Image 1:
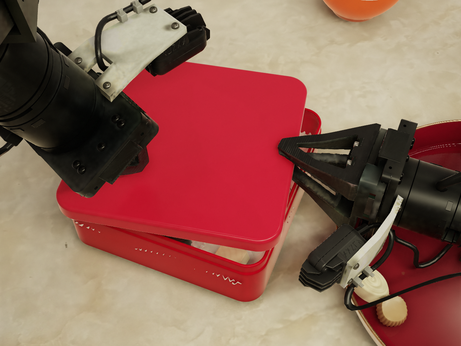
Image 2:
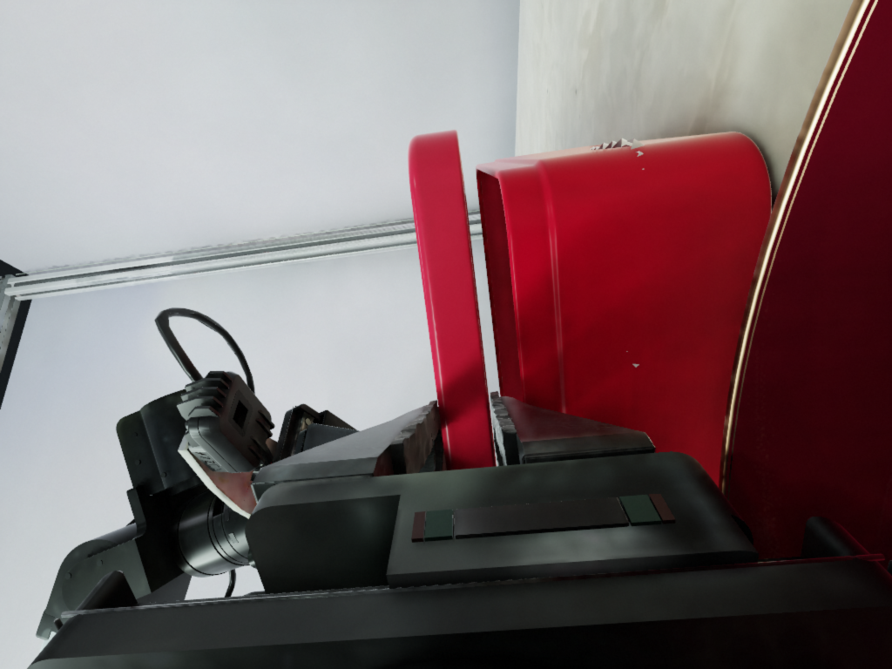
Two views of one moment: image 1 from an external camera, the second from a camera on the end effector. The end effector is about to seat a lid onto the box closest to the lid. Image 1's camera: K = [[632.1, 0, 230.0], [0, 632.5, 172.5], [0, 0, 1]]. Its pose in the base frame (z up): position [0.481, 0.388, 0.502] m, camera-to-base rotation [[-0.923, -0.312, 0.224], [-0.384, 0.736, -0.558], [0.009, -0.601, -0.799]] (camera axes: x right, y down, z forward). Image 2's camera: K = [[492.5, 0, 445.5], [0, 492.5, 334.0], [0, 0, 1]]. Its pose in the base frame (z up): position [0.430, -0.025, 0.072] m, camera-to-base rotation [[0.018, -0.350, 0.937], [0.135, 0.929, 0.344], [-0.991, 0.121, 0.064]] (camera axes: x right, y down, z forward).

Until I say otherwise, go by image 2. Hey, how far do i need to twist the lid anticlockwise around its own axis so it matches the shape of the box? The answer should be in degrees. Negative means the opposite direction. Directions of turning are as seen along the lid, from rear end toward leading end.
-10
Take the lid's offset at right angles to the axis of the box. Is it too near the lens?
No
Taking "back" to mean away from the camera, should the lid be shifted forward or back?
forward
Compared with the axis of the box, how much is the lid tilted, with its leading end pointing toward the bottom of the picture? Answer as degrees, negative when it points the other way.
1
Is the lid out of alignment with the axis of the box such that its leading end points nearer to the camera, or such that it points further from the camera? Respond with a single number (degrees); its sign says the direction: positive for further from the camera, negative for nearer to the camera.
-1
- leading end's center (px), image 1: x=190, y=147
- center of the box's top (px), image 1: x=199, y=154
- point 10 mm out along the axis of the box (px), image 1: x=199, y=147
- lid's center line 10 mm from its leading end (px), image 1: x=189, y=140
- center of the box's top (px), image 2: x=504, y=371
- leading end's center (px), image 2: x=485, y=369
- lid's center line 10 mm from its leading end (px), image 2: x=464, y=371
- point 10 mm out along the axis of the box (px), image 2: x=482, y=373
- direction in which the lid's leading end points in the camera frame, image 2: [0.99, -0.11, -0.07]
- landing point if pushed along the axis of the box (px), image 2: x=503, y=367
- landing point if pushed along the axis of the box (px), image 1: x=190, y=153
